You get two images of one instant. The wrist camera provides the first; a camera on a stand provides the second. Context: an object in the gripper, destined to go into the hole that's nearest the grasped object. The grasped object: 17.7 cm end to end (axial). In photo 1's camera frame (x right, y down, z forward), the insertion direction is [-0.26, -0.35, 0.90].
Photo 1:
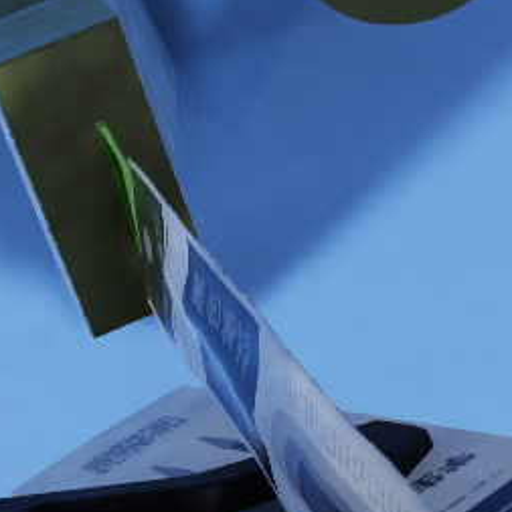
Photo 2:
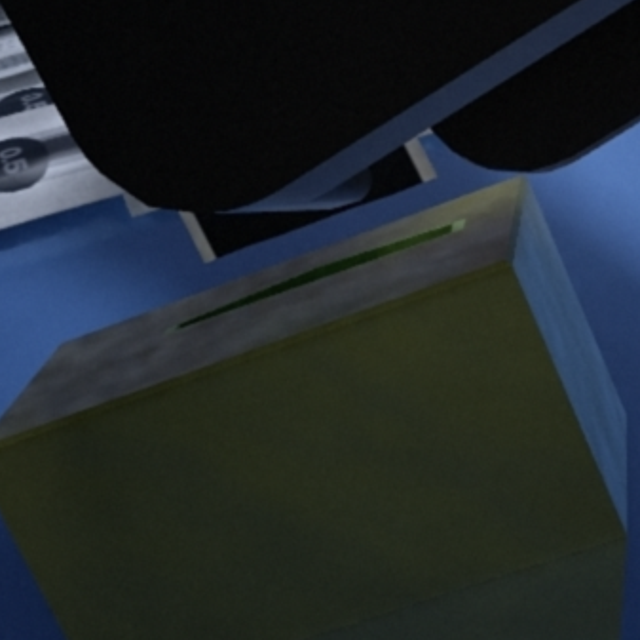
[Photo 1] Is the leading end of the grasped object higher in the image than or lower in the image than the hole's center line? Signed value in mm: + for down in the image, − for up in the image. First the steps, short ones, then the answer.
Leading end at [138, 231], hole at [135, 201]
Gap along the axis ≈ 5.1 mm
Pushed straight in, it lands at [131, 221]
Its miss has a component of 19.1 px down in the image
Scale that way ≈ 5.7 px/mm
Offset = 19.1 / 5.7 = 3.4 mm
So: 3.4
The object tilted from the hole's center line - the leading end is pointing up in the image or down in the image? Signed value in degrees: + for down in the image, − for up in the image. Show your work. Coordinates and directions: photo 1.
Leading end at [138, 231]
50 mm back along its center line: [214, 333]
If it were straight, that would be at [221, 351]
The difference has a component of 18.0 px up in the image
At about 6.79 px/mm, that's 18.0 / 6.79 = 2.7 mm
Its rear end leans asin(2.7 / 50) = 3° that way, so its leading end points down in the image
So: 3
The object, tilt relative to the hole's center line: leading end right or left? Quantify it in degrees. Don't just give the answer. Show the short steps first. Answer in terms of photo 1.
Leading end at [138, 231]
50 mm back along its center line: [214, 333]
If it were straight, that would be at [221, 351]
The difference has a component of 7.3 px left
At about 7.2 px/mm, that's 7.3 / 7.2 = 1.0 mm
Its rear end leans asin(1.0 / 50) = 1° that way, so its leading end points right
So: 1° right
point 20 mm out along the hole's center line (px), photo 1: [163, 241]
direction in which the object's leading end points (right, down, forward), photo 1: [-0.24, -0.30, 0.92]
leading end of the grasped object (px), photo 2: [317, 221]
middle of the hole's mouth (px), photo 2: [313, 275]
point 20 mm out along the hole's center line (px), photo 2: [223, 78]
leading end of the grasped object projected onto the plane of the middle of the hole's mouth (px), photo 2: [339, 270]
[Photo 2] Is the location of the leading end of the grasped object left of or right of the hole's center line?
right
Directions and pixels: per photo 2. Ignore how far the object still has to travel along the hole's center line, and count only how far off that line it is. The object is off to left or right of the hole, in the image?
Right
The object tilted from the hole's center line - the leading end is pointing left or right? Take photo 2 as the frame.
right
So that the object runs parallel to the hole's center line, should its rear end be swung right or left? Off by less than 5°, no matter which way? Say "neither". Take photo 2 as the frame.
neither
